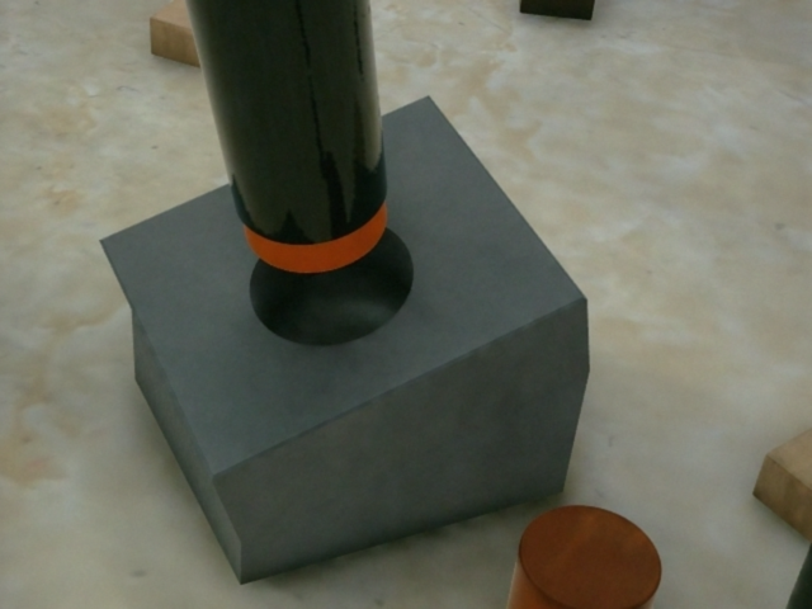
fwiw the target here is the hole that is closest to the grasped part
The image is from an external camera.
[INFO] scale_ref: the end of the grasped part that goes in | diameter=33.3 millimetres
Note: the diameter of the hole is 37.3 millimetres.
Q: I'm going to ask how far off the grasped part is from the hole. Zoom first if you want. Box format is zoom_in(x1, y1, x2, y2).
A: zoom_in(80, 0, 580, 500)
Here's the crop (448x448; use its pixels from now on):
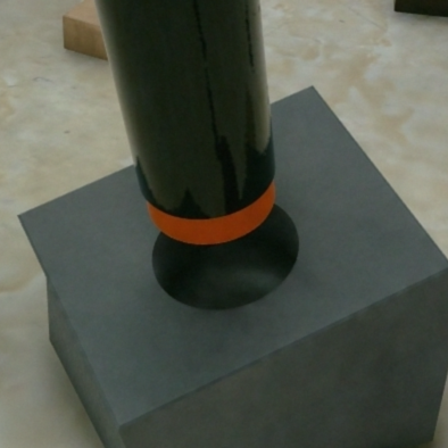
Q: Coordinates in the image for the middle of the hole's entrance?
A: (225, 249)
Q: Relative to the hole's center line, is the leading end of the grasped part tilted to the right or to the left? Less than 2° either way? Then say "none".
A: left
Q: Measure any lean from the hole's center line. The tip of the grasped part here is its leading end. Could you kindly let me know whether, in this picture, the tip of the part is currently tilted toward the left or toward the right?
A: The tip is tilted toward the left.
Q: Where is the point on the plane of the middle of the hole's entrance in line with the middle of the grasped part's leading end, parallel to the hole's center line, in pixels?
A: (220, 232)
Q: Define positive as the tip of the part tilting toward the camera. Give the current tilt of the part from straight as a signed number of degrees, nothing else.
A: 4
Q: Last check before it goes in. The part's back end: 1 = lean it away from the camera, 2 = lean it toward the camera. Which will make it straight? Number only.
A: 2
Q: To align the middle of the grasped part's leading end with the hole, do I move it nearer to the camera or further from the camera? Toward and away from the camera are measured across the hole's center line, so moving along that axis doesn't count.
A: nearer
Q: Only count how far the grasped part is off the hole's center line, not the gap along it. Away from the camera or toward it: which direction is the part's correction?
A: Toward the camera.
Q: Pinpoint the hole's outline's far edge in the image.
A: (210, 196)
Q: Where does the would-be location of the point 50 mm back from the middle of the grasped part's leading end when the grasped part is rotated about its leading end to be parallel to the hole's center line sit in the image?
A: (169, 46)
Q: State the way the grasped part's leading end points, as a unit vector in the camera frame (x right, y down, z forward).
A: [0.07, 0.68, 0.73]
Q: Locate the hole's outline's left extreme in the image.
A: (152, 269)
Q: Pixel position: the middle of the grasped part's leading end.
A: (211, 201)
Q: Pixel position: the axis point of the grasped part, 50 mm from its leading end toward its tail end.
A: (183, 32)
